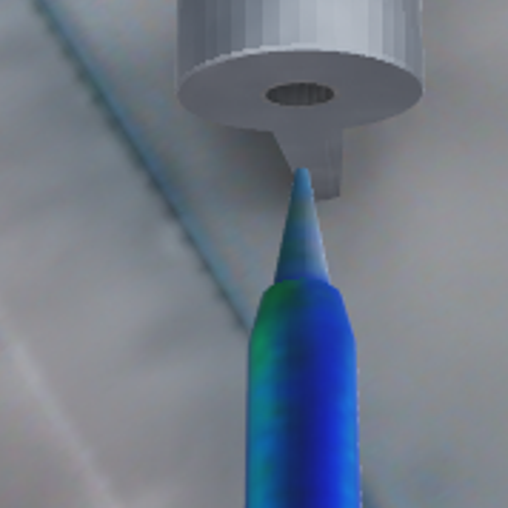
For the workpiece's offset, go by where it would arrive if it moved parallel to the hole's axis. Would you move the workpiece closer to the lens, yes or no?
No
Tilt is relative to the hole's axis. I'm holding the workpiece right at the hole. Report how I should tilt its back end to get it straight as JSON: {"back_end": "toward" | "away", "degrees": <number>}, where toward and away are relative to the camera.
{"back_end": "away", "degrees": 24}
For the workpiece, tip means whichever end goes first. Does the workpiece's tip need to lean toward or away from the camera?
It needs to lean toward the camera.
